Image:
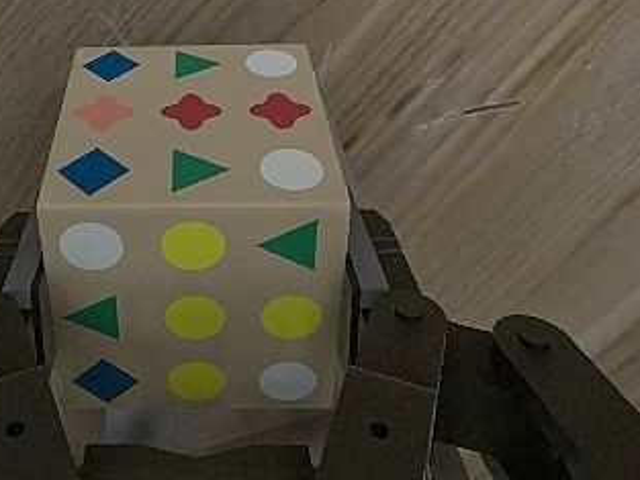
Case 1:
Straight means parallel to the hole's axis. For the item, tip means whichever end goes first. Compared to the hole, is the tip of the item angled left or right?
Left.

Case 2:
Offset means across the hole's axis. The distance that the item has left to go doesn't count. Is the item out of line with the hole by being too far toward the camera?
Yes

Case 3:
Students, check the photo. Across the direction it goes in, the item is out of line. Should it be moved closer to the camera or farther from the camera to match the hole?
Farther

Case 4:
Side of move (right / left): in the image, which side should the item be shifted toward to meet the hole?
Right

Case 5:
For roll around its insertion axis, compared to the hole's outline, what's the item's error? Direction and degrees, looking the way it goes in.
Clockwise 2°

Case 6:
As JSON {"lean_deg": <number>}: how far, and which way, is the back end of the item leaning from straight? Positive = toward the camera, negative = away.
{"lean_deg": 13}
